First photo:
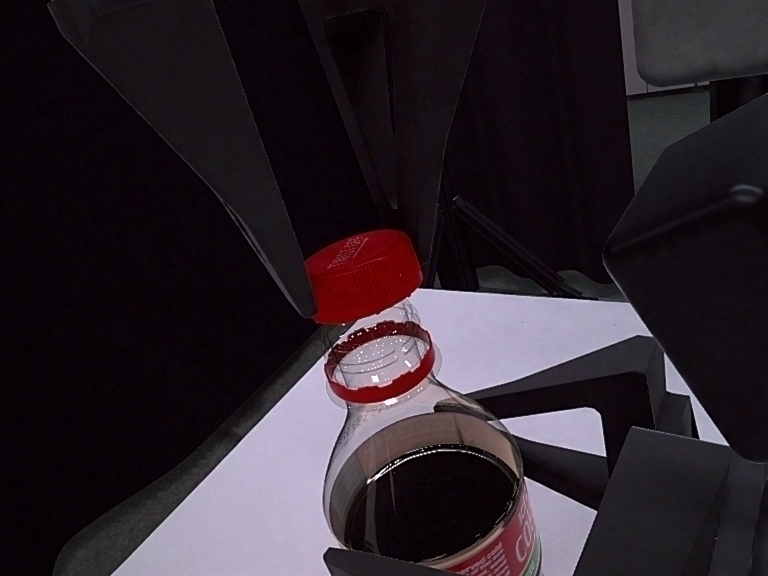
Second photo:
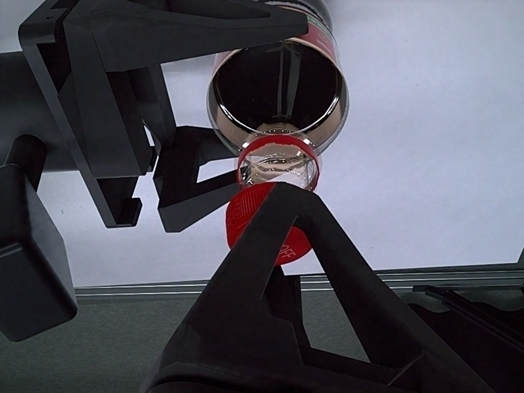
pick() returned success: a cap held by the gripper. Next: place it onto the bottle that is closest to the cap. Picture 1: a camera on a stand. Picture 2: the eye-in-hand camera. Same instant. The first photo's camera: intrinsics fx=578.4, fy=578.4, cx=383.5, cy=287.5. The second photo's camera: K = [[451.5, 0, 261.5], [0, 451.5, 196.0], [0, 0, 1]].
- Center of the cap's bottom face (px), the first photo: (366, 295)
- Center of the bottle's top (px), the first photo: (364, 318)
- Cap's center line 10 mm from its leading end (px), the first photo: (353, 260)
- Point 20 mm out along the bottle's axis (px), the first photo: (341, 251)
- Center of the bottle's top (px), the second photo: (278, 196)
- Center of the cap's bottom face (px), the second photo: (270, 212)
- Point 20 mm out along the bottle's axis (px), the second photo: (278, 239)
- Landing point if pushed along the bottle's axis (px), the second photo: (270, 198)
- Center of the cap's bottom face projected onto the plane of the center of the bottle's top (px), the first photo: (374, 318)
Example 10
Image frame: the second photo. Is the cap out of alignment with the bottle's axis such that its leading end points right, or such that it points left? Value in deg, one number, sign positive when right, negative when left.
-6.3
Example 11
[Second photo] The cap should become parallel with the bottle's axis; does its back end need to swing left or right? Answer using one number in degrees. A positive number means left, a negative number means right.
6.3
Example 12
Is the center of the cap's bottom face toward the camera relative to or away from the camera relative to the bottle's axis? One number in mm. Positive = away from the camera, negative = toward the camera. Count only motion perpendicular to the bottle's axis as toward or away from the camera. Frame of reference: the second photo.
0.7
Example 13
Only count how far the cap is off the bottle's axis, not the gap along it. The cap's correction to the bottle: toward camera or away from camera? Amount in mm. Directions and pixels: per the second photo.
Toward camera, 0.7 mm.
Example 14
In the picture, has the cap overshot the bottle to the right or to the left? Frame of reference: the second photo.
It has overshot to the left.
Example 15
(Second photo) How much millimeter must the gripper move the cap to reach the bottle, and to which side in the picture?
2.9 mm to the right
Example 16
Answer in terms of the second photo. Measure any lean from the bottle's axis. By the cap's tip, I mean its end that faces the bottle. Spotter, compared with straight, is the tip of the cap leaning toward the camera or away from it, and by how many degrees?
Toward the camera, 3.8°
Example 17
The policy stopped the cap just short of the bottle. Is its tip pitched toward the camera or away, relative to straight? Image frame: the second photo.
Its tip is pitched toward the camera.
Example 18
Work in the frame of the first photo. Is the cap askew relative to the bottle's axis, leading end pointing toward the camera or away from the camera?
Toward
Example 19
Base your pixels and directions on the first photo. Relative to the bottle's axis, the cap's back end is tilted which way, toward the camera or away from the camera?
Away
